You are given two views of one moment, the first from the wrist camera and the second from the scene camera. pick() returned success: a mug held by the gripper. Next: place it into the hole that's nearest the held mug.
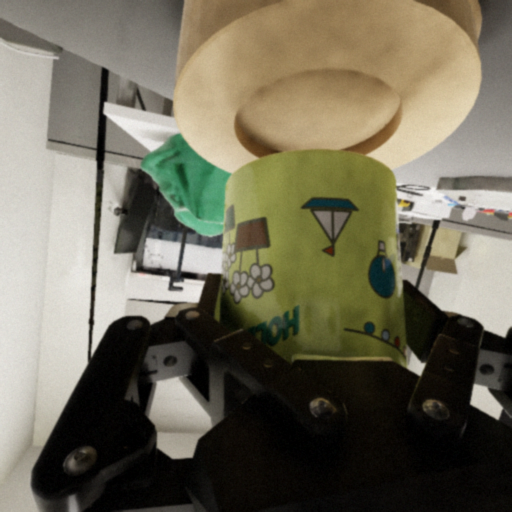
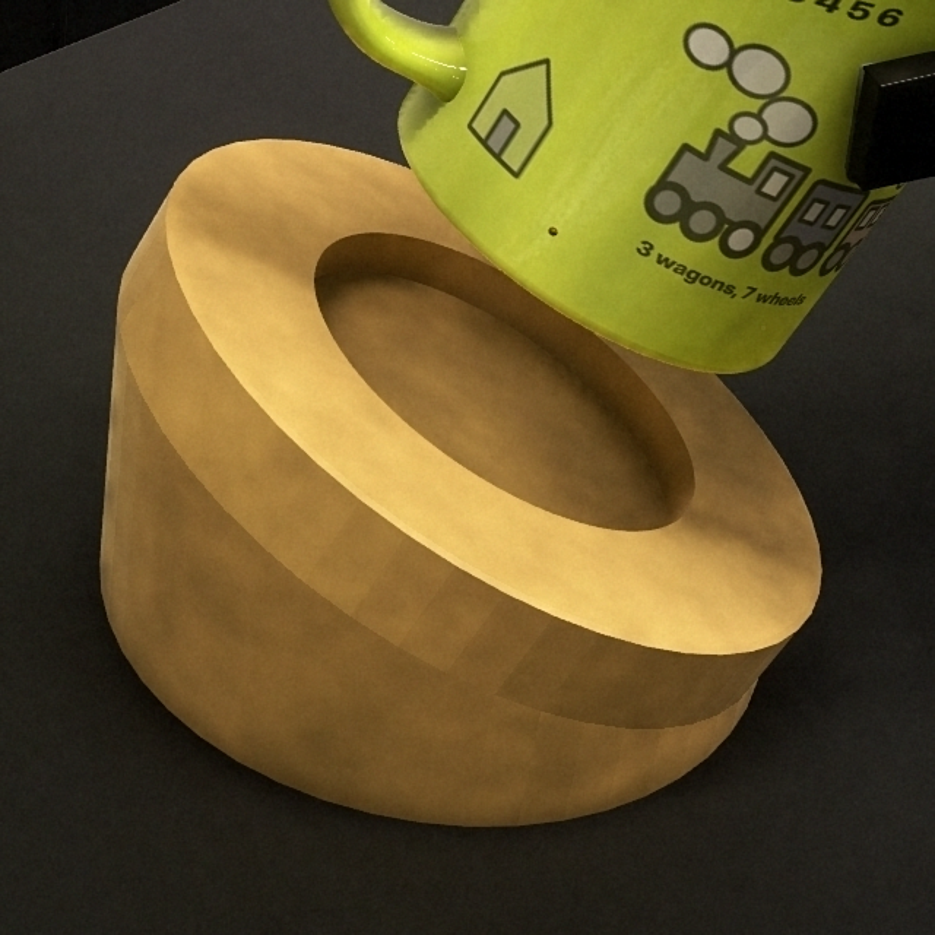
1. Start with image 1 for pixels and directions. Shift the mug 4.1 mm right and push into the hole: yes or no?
Yes. It's already straight, so go ahead.
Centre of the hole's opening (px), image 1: (314, 130)
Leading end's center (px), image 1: (307, 188)
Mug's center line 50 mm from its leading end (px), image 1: (307, 285)
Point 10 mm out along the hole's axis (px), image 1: (314, 147)
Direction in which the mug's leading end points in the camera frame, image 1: [0.02, -0.98, 0.19]
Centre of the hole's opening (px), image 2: (509, 375)
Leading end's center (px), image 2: (588, 230)
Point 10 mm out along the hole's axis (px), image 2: (536, 336)
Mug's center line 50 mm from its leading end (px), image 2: (736, 12)
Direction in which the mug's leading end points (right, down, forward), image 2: [-0.50, 0.73, 0.46]
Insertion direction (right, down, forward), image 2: [-0.52, 0.73, 0.45]
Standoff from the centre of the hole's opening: 32.9 mm
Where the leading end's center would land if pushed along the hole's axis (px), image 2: (496, 361)
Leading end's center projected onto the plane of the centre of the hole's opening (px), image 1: (306, 131)

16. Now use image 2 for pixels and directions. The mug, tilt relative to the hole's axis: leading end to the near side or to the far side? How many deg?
Far side, 1°
